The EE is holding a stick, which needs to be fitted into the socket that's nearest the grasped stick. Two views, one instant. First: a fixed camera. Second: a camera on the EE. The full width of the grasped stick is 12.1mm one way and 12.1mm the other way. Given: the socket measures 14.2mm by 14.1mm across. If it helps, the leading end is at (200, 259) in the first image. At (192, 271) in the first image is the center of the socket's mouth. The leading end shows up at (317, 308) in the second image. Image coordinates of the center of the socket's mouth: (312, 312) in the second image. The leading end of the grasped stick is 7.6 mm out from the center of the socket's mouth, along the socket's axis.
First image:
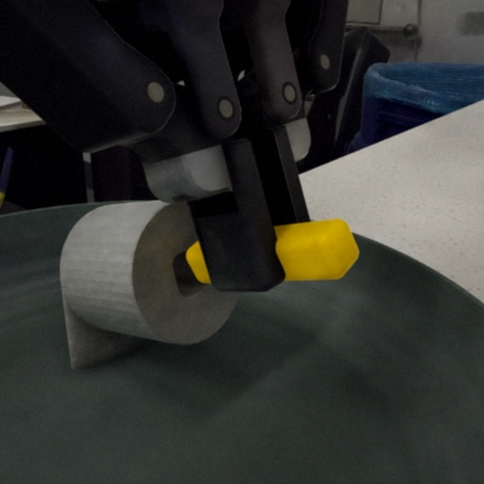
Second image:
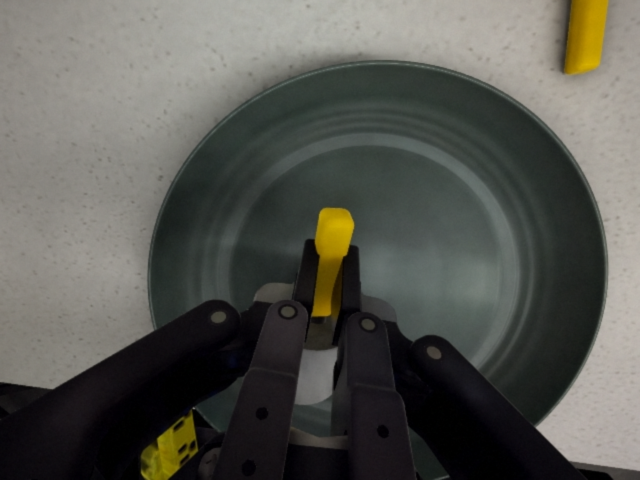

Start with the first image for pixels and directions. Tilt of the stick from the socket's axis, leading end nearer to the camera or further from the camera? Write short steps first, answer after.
Leading end at (200, 259)
50 mm back along its center line: (336, 248)
If it were straight, that would be at (339, 264)
The difference has a component of 3.7 px nearer to the camera
At about 2.43 px/mm, that's 3.7 / 2.43 = 1.5 mm
Its back end leans asin(1.5 / 50) = 2° that way, so its leading end points further from the camera
=> further

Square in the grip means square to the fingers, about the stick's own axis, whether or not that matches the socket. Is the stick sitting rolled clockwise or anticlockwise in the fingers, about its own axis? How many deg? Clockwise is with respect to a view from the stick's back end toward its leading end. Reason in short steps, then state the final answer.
Across its leading end, its midline runs from (192, 243) to (209, 274)
Square in the fingers, that would run from (195, 241) to (206, 276)
So it's rolled about 14° anticlockwise
=> anticlockwise, 14 degrees

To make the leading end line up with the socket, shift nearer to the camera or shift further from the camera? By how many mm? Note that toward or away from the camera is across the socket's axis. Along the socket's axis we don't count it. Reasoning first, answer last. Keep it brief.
The first image: leading end at (200, 259), socket at (192, 271)
The second image: leading end at (317, 308), socket at (312, 312)
Let g be the gap along the axis, d the offset away from the first image's camera, and s the offset downward in the first image
s ≈ -3.8 mm
In the first image it looks 2.3 mm out along the axis: 0.65 g + 0.76 d + 0.01 s = 2.3
In the second image it looks 1.9 mm across the axis (right is positive): -0.94 d + 0.34 s = 1.9
Solving: g = 7.6 mm, d = -3.4 mm
=> further, 3.4 mm

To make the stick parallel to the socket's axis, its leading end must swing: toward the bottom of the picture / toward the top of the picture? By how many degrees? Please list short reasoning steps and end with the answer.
Leading end at (200, 259)
50 mm back along its center line: (336, 248)
If it were straight, that would be at (339, 264)
The difference has a component of 15.2 px toward the top of the picture
At about 4.21 px/mm, that's 15.2 / 4.21 = 3.6 mm
Its back end leans asin(3.6 / 50) = 4° that way, so its leading end points toward the bottom of the picture
=> up, 4 degrees

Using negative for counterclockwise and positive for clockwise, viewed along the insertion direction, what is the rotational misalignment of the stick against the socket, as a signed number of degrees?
-14°

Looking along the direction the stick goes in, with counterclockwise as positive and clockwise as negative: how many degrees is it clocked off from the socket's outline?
14°
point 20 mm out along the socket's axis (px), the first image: (237, 273)
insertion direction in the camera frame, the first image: [-0.71, 0.00, 0.70]
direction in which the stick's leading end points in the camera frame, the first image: [-0.69, 0.07, 0.72]
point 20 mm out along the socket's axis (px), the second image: (318, 281)
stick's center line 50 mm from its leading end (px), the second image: (336, 219)
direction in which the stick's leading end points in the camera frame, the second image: [-0.15, 0.80, 0.58]
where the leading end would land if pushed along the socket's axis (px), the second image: (315, 320)
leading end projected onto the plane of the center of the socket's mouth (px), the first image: (184, 258)

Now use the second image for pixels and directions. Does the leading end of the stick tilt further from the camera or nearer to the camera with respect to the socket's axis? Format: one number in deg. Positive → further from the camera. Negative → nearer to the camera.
+4

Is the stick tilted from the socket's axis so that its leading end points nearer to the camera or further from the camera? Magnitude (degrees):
further, 4 degrees

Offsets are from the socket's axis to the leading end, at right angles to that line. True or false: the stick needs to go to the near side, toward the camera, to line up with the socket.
False

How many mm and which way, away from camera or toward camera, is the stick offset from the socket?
4.8 mm toward the camera.
